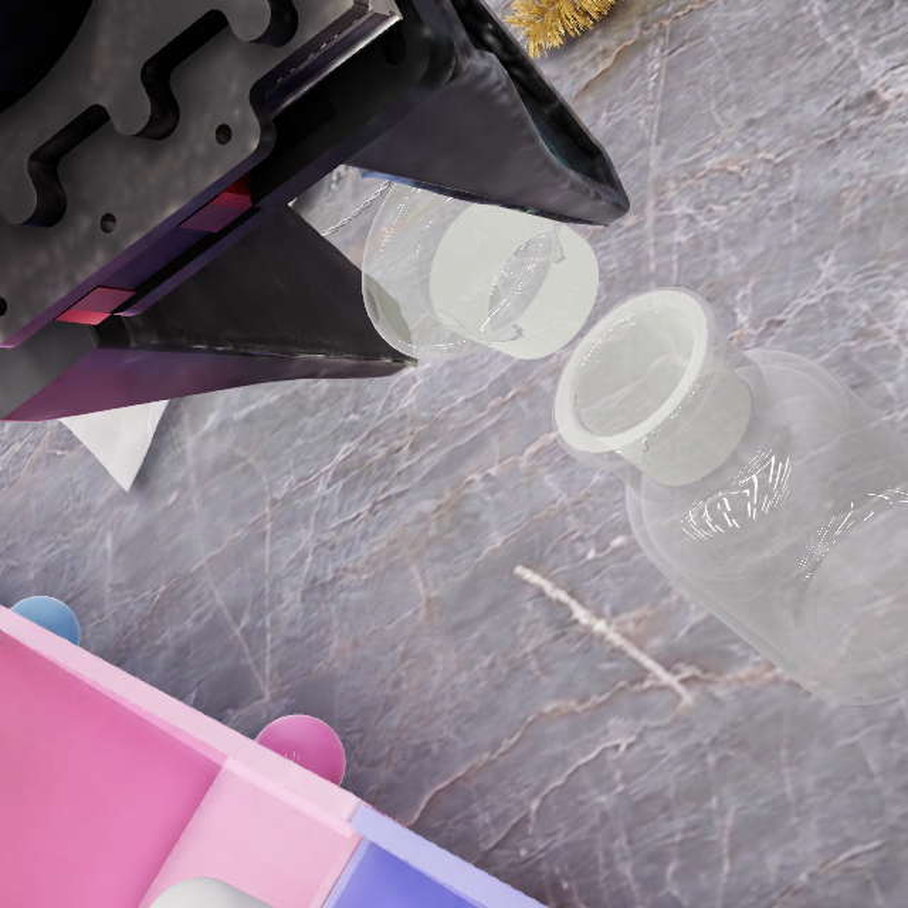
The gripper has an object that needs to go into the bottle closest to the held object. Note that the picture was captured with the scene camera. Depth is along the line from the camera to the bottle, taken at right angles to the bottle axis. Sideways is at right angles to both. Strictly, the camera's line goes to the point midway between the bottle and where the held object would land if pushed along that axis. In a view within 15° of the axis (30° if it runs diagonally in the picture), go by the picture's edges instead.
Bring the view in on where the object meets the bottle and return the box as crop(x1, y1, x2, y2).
crop(380, 90, 780, 490)
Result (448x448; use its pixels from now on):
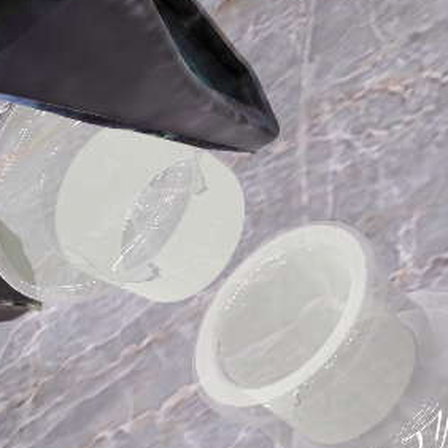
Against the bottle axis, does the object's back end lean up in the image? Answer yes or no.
no
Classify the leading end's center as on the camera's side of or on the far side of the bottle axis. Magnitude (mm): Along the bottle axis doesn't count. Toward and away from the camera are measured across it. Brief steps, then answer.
Leading end at (181, 229), bottle at (279, 314)
Gap along the axis ≈ 20.8 mm
Pushed straight in, it lands at (268, 305)
Its miss has a component of 13.8 px away from the camera
Scale that way ≈ 4.01 px/mm
Offset = 13.8 / 4.01 = 3.4 mm
So: far side, 3.4 mm
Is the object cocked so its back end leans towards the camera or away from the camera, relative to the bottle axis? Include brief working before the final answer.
If it were straight, the object would be seen about 56° from end-on
It's seen about 44° from end-on
Its back end leans 56 - 44 = 12° towards the camera, so its leading end points away from the camera
So: towards
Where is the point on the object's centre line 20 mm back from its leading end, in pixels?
(96, 179)
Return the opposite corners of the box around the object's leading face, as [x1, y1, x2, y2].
[120, 156, 245, 302]
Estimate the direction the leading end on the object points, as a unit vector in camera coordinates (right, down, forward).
[0.62, 0.30, 0.72]
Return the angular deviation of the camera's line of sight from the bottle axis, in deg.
53°
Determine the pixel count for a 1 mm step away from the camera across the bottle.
4.0
